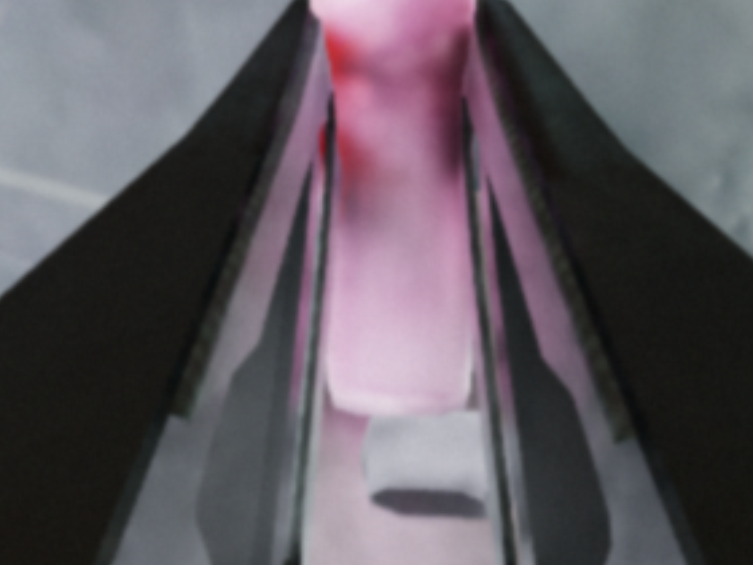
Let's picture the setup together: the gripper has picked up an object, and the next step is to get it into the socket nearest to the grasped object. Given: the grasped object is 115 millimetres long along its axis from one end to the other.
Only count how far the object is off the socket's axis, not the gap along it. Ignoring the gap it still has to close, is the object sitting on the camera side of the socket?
No
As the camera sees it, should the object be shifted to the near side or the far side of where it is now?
the near side
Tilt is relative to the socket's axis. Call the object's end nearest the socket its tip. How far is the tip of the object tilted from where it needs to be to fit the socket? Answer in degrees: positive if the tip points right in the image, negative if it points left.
+6°
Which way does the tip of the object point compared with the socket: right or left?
Right
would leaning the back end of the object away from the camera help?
no
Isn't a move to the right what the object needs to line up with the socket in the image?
Yes
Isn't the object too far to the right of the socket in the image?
No
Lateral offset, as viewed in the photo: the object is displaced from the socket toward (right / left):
Left
